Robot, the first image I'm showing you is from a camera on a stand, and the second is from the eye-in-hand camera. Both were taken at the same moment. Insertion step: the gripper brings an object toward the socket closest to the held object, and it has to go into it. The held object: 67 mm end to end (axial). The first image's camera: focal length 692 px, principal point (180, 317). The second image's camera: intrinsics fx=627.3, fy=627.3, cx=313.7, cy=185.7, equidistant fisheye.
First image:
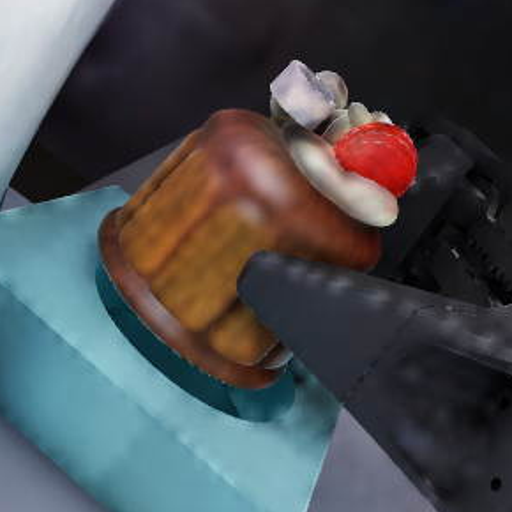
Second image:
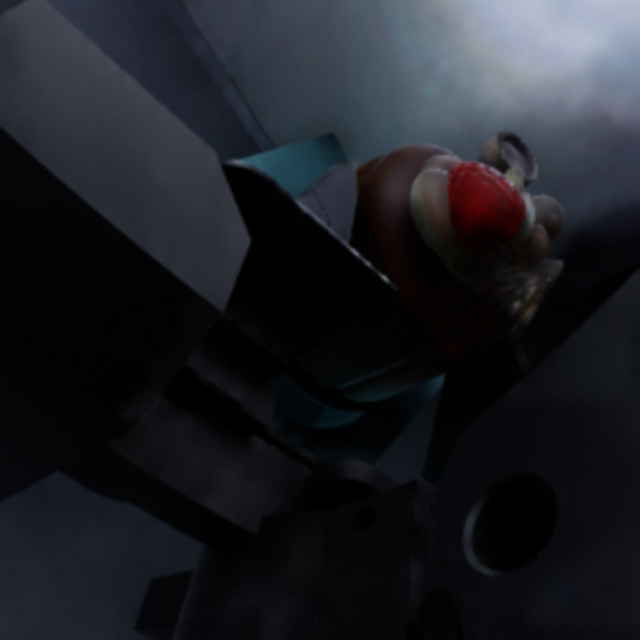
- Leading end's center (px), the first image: (190, 298)
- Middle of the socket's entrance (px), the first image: (199, 327)
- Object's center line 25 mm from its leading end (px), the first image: (251, 232)
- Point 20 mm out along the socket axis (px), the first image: (243, 272)
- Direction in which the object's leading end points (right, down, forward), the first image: [-0.61, 0.66, 0.44]
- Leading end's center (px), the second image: (338, 301)
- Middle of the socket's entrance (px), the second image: (311, 311)
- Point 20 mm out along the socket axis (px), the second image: (364, 285)
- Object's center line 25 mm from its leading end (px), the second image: (403, 270)
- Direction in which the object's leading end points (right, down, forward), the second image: [-0.63, 0.43, 0.65]
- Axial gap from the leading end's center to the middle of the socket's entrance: 4 mm
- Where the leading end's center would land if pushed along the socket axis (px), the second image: (328, 306)
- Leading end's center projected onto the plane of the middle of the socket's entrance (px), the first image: (181, 309)
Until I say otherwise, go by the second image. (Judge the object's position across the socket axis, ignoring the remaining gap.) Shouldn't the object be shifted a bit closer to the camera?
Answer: Yes
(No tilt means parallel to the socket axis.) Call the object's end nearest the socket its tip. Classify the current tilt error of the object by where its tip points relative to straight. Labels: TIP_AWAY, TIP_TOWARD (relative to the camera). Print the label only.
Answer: TIP_AWAY
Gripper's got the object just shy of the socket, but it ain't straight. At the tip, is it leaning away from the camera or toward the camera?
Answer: Away
